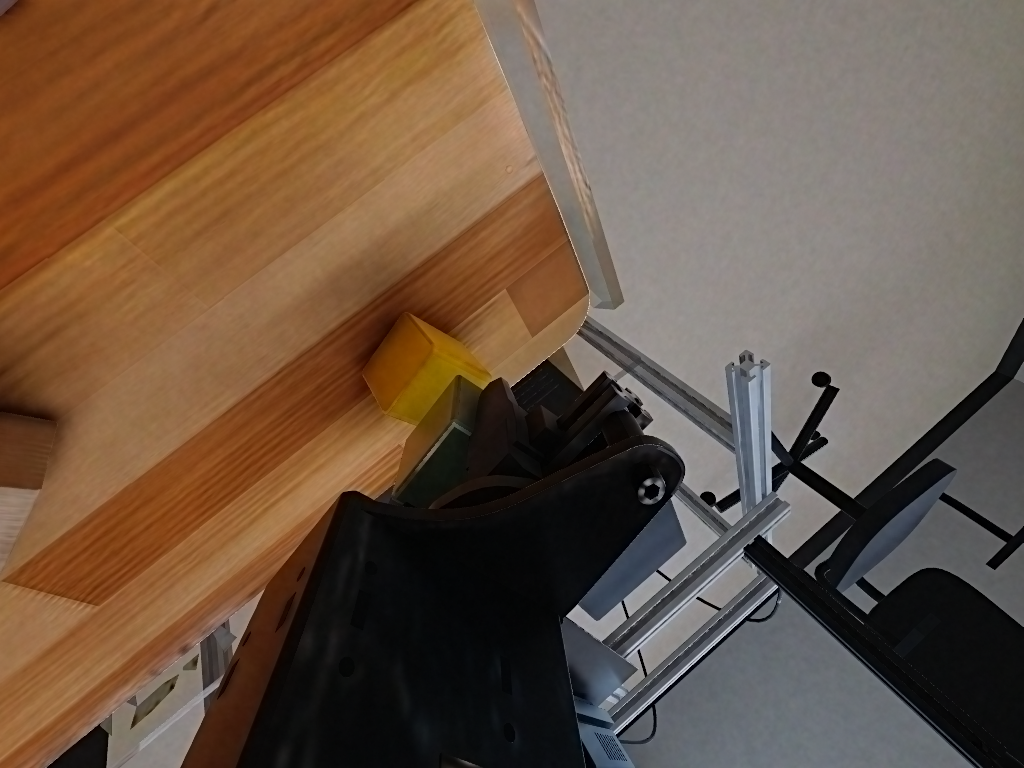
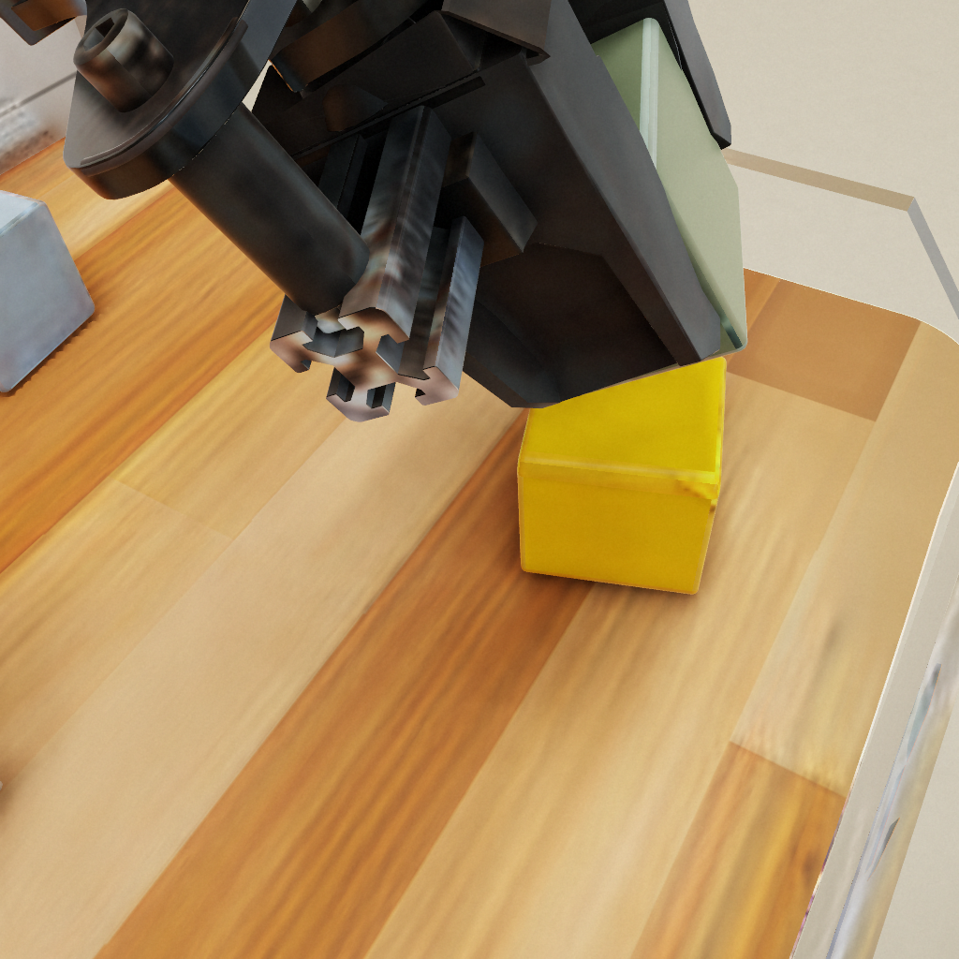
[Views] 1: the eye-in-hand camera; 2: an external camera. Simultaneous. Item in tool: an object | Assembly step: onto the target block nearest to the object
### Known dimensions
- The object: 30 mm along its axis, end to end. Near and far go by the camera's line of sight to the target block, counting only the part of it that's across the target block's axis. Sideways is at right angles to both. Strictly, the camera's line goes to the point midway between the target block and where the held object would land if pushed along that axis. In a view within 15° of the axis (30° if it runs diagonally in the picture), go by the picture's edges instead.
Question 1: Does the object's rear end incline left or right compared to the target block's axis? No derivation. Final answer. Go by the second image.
left
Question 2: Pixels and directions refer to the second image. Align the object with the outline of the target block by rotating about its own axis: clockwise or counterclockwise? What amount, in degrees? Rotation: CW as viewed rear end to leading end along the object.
3° clockwise
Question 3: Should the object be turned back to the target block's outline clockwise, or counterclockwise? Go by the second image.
clockwise
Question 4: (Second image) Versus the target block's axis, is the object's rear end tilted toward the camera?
yes
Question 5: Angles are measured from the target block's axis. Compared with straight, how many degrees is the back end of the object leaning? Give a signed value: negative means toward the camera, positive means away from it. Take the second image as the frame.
-8°
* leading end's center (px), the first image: (469, 430)
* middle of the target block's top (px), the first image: (442, 397)
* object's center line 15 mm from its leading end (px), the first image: (468, 456)
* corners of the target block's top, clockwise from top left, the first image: (434, 347), (494, 380), (449, 439), (384, 416)
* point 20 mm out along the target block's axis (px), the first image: (467, 431)
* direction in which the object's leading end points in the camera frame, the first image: [-0.06, -0.41, 0.91]
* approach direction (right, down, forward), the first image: [-0.50, -0.52, 0.69]
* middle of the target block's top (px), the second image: (626, 404)
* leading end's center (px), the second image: (640, 301)
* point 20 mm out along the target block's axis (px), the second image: (636, 301)
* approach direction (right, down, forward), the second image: [0.05, 0.65, 0.76]
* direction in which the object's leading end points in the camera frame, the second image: [0.53, 0.51, 0.68]
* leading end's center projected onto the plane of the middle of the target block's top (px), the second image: (630, 403)
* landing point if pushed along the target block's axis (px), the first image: (444, 397)
